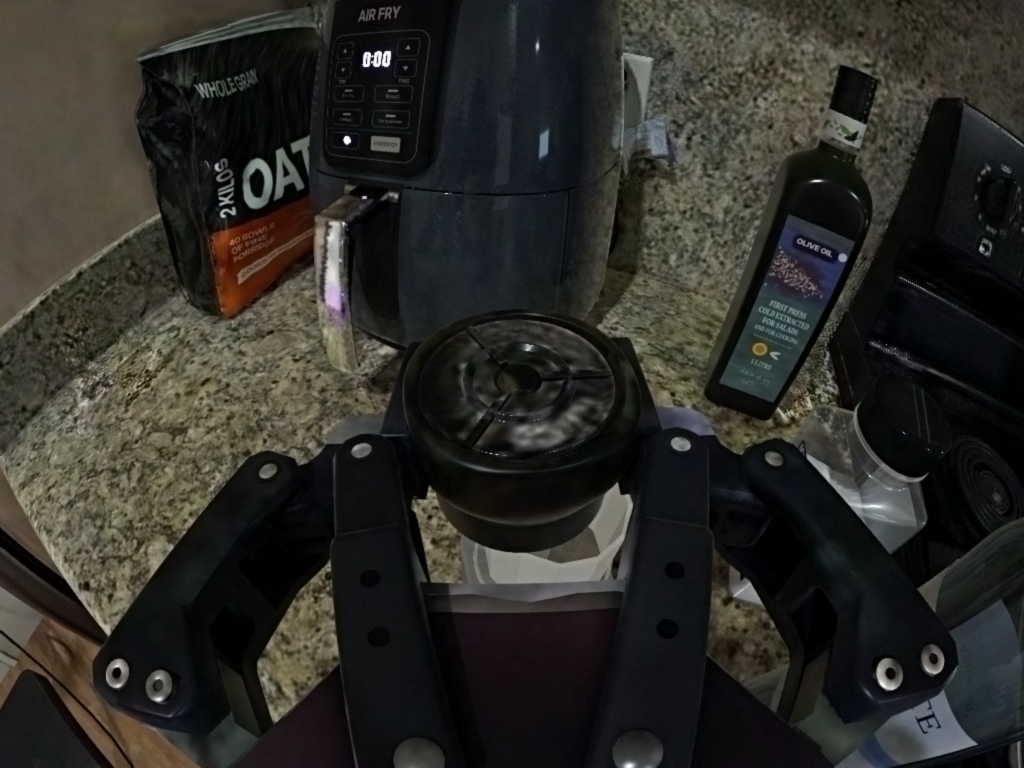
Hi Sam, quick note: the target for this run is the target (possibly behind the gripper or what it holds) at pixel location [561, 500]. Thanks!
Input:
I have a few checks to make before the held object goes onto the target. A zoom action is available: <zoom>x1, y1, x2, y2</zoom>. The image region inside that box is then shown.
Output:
<zoom>380, 320, 720, 660</zoom>
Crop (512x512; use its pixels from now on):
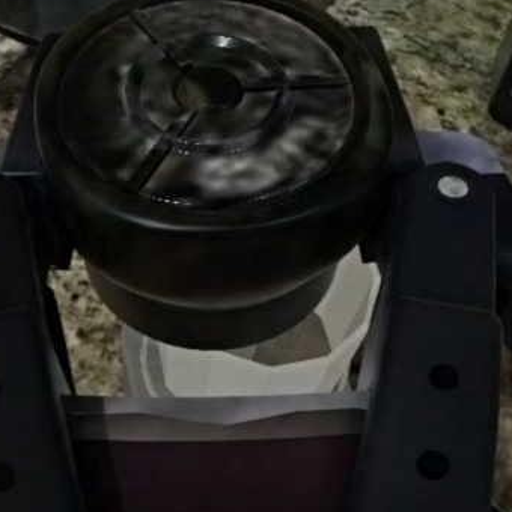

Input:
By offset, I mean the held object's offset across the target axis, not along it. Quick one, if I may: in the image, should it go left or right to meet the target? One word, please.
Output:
right

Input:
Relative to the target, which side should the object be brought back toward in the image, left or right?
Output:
Right

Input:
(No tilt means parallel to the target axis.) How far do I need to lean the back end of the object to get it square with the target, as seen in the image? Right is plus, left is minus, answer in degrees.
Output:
4°

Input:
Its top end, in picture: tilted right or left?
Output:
left

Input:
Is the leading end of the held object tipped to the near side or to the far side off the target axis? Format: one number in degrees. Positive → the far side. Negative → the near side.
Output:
+1

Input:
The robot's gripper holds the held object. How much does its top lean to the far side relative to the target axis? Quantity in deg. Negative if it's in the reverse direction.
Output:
-1

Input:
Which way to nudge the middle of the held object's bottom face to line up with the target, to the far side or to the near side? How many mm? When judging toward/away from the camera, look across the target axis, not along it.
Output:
near side, 1.5 mm
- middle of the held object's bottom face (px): [210, 238]
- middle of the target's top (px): [273, 271]
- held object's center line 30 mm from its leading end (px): [209, 127]
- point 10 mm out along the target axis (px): [281, 241]
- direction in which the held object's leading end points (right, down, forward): [0.02, 0.71, 0.70]
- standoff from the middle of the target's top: 4.5 mm
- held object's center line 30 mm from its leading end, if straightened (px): [225, 126]
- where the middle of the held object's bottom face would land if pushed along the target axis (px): [208, 251]
